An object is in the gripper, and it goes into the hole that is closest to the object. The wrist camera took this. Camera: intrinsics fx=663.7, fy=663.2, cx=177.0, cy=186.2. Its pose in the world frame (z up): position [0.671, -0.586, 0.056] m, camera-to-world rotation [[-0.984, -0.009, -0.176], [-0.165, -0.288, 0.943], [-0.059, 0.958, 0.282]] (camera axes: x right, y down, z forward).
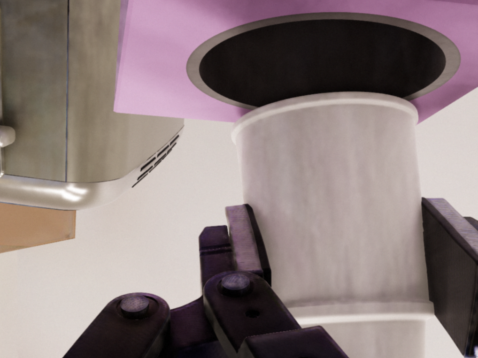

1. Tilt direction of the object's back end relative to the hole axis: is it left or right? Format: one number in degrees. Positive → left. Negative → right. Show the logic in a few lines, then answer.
Leading end at (321, 124)
50 mm back along its center line: (342, 325)
If it were straight, that would be at (323, 325)
The difference has a component of 19.0 px right
At about 4.36 px/mm, that's 19.0 / 4.36 = 4.4 mm
Its back end leans asin(4.4 / 50) = 5° that way, so its leading end points left
Answer: -5
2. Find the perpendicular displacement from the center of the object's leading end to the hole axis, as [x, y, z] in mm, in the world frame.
[10.1, -19.8, -11.8]
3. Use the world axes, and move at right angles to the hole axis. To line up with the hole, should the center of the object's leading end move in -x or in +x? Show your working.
Move right ≈ -0.8 mm, along [-0.93, -0.36, -0.12]
Move away from the camera ≈ -25.1 mm, along [-0.37, 0.80, 0.47]
x: -0.8 × -0.93 + -25.1 × -0.37 = 10.0 mm
Answer: +x
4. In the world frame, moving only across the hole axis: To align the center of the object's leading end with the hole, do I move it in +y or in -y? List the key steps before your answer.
Move right ≈ -0.8 mm, along [-0.93, -0.36, -0.12]
Move away from the camera ≈ -25.1 mm, along [-0.37, 0.80, 0.47]
y: -0.8 × -0.36 + -25.1 × 0.8 = -19.8 mm
Answer: -y
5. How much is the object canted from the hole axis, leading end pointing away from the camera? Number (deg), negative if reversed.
0
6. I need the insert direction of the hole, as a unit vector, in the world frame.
[-0.07, 0.48, -0.87]
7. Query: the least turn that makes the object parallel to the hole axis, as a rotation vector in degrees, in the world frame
[-2, 4, 2]
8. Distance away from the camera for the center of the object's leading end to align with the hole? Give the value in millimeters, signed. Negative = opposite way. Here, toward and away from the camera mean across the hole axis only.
-25.1
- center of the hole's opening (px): (318, 73)
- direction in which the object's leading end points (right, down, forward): [-0.04, -0.97, 0.24]
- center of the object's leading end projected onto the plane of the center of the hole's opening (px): (321, 111)
